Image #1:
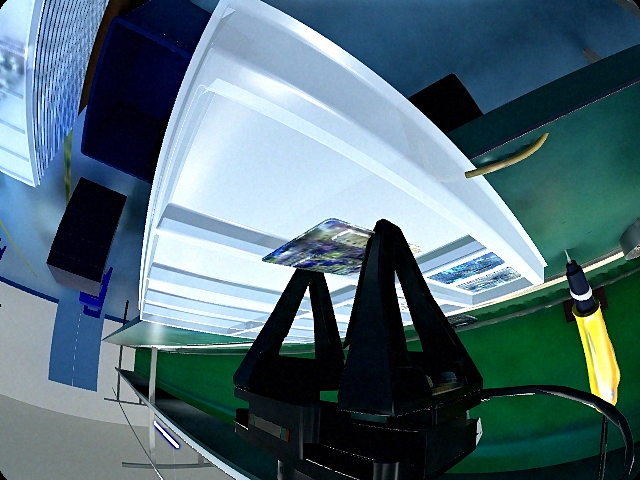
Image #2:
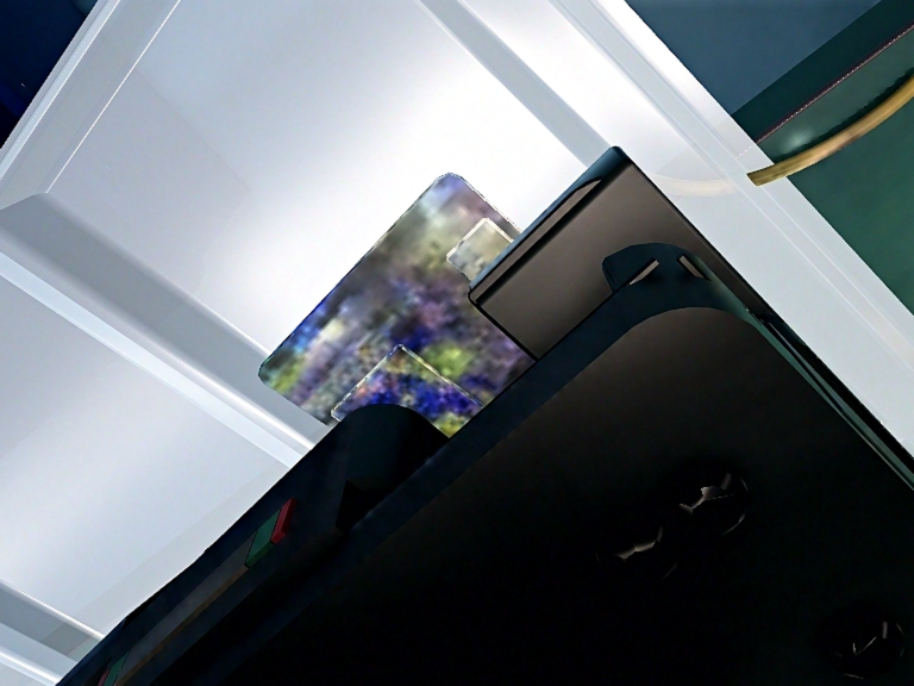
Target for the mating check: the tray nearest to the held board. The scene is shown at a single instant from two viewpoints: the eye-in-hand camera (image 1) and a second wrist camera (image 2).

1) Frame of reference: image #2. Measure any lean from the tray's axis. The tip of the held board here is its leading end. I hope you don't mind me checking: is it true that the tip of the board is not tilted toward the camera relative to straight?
No
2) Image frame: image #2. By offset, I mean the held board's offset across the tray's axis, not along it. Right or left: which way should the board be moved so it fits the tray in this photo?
right
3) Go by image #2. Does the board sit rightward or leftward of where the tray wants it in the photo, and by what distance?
Leftward, 1.2 mm
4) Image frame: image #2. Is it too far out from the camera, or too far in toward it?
Too far out from the camera, 7.7 mm.
